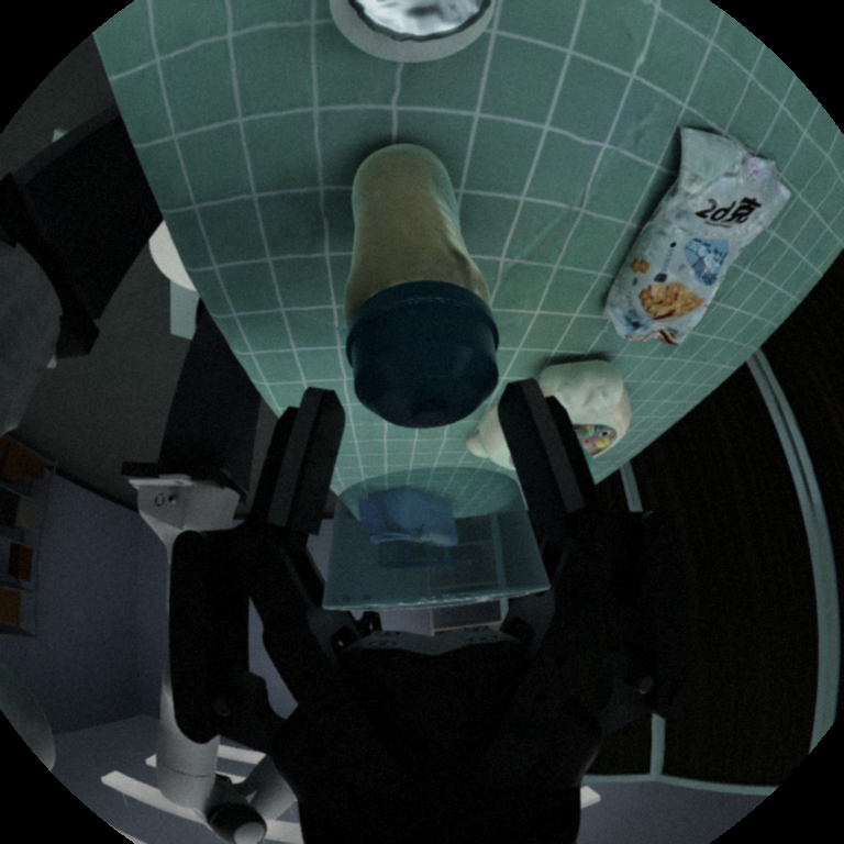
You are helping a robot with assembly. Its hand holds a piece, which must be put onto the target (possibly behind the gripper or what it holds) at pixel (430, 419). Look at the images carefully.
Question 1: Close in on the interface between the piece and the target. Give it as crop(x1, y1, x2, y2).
crop(290, 350, 560, 620)
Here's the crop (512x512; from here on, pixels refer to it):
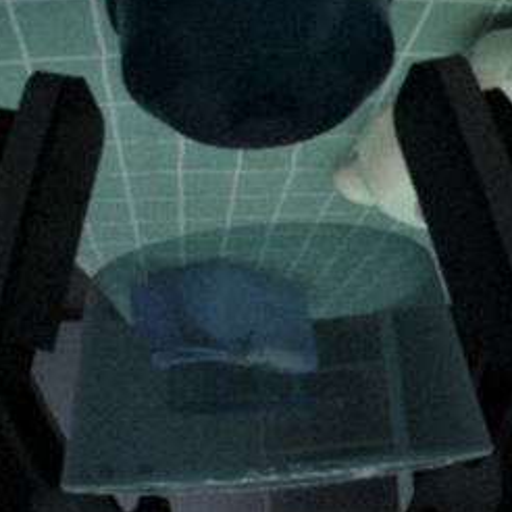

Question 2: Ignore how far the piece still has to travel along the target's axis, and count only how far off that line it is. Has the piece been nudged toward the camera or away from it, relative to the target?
Away from it

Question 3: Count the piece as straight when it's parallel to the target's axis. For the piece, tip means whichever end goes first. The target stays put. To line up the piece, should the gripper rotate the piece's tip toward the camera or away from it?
Rotate the tip 4° toward the camera.

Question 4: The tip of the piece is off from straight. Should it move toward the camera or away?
toward

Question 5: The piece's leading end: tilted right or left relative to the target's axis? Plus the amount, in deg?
0°
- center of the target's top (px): (265, 132)
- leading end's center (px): (261, 292)
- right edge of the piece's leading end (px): (431, 274)
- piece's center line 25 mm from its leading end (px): (277, 474)
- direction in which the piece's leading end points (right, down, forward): [-0.07, -0.85, 0.52]
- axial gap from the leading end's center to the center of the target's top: 23.4 mm
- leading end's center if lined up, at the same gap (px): (279, 287)
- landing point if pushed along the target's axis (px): (248, 141)
